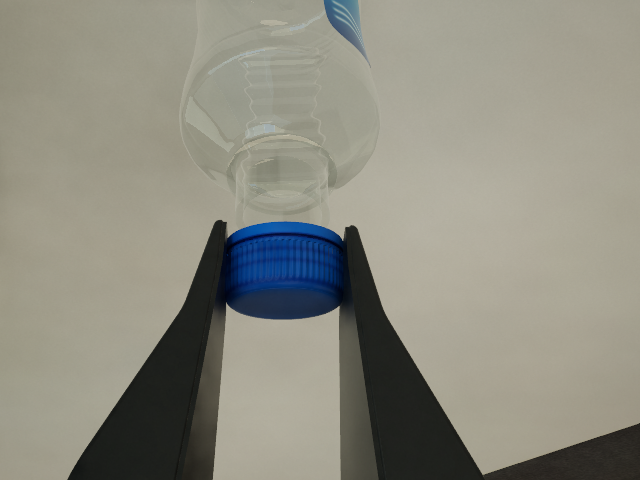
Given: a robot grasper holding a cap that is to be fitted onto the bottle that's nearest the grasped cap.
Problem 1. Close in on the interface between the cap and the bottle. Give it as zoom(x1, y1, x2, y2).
zoom(210, 110, 390, 290)
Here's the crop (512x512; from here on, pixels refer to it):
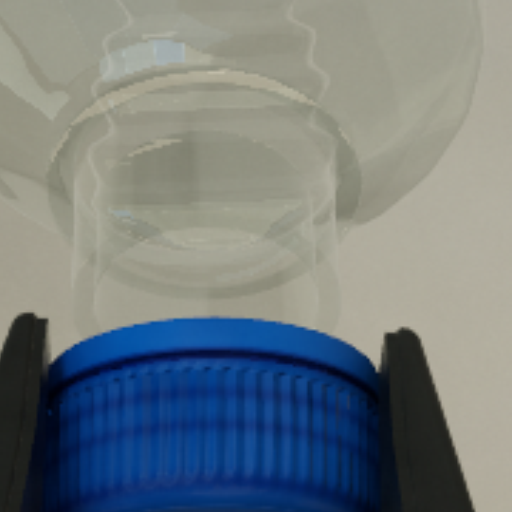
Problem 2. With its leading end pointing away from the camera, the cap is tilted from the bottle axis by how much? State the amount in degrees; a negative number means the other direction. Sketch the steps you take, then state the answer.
If it were straight, the cap would be seen about 50° from end-on
It's seen about 68° from end-on
Its rear end leans 68 - 50 = 18° away from the camera, so its leading end points towards the camera
So: -18
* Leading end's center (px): [211, 386]
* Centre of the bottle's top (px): [206, 308]
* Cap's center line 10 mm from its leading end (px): [212, 486]
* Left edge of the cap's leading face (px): [42, 387]
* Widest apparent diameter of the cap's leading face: 338 px
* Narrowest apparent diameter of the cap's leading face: 129 px
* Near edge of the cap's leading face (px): [210, 316]
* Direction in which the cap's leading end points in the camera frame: [-0.03, -0.92, 0.39]
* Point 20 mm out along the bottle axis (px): [209, 471]
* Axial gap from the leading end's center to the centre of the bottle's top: 9.9 mm
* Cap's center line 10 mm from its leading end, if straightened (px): [213, 470]
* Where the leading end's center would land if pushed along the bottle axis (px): [210, 309]
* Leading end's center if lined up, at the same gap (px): [207, 385]
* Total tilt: 17 deg
